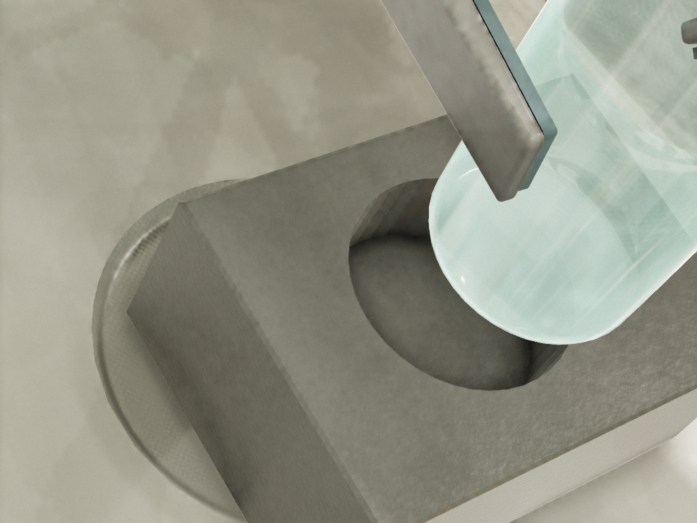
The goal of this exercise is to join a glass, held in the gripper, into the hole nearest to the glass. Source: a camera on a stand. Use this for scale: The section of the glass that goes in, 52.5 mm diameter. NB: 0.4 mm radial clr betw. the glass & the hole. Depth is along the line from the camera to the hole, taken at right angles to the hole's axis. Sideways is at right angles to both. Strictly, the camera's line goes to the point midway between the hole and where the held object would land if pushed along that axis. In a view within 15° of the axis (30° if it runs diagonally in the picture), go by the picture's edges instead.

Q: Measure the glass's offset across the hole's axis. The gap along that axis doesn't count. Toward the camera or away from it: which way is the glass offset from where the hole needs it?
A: Away
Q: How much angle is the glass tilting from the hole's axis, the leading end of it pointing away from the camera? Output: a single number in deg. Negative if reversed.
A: -1
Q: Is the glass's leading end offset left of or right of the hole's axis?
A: right
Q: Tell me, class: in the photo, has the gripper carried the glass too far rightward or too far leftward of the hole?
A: It has carried it too far rightward.
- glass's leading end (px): [530, 249]
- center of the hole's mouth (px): [464, 280]
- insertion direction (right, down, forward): [-0.34, 0.52, 0.79]
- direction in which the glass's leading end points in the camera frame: [-0.34, 0.53, 0.78]
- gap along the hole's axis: 4.3 mm
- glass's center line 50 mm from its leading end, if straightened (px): [638, 116]
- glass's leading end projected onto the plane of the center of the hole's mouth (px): [522, 259]
